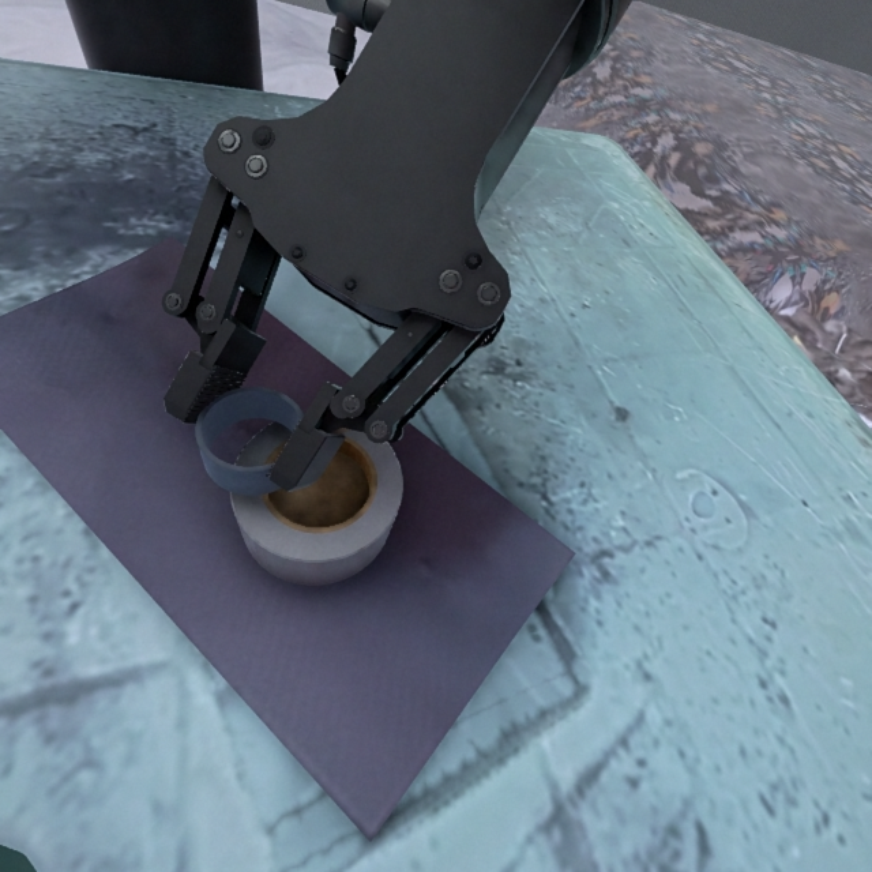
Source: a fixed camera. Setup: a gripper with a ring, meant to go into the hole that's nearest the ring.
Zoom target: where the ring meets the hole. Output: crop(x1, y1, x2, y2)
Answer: crop(70, 240, 500, 670)
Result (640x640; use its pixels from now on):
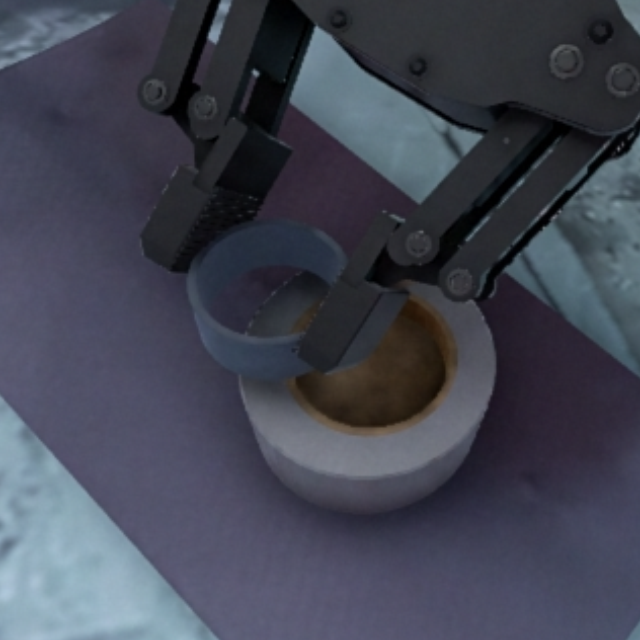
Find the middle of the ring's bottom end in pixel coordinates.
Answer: (277, 316)
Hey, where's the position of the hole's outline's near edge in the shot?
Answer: (382, 427)
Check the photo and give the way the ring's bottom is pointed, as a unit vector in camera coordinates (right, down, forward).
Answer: [-0.26, 0.55, 0.80]
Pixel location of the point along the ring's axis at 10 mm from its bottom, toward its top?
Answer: (274, 290)
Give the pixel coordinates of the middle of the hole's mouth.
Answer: (373, 355)
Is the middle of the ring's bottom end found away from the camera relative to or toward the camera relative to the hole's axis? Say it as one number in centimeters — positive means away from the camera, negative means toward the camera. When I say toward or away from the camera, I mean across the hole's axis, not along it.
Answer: 1.01
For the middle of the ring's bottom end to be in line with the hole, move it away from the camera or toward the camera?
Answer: Toward
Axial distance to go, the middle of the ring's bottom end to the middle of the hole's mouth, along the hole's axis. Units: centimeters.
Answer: 0.31 cm
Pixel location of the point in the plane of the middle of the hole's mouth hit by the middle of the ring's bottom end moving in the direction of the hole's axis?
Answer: (279, 323)
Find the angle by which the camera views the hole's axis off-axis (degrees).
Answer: 26.8 degrees
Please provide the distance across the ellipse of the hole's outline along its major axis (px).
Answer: 158 px
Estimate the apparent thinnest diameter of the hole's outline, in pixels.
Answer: 136 px
